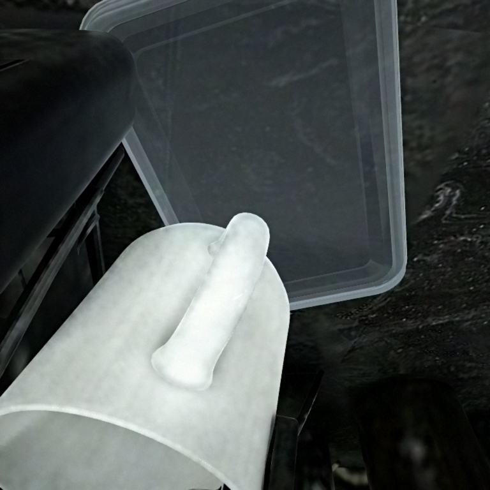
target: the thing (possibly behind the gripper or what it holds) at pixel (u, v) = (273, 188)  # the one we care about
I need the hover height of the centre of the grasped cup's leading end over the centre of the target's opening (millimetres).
76 mm
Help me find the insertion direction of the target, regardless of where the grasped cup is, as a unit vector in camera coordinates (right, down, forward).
[0.00, -0.63, 0.77]
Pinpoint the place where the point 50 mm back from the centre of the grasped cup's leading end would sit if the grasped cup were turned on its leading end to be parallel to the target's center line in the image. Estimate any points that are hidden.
[196, 390]
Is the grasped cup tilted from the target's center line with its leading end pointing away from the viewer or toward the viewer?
away
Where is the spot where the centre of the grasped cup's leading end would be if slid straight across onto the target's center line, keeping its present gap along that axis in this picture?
[282, 278]
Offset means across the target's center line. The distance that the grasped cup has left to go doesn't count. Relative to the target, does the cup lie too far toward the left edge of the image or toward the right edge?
It lies too far toward the left edge.
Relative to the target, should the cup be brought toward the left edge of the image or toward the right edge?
It should be brought toward the right edge.
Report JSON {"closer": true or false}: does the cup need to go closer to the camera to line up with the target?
{"closer": true}
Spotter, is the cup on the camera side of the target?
No
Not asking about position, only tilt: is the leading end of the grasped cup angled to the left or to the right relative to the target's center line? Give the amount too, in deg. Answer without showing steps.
right, 11°
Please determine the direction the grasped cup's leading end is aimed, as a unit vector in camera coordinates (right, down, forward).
[0.20, -0.55, 0.81]
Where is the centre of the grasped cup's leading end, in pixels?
[207, 287]
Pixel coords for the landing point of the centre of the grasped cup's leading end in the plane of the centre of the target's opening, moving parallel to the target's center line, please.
[217, 196]
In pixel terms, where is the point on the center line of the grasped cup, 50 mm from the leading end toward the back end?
[167, 380]
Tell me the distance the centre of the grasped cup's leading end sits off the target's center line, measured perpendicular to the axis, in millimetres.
34 mm
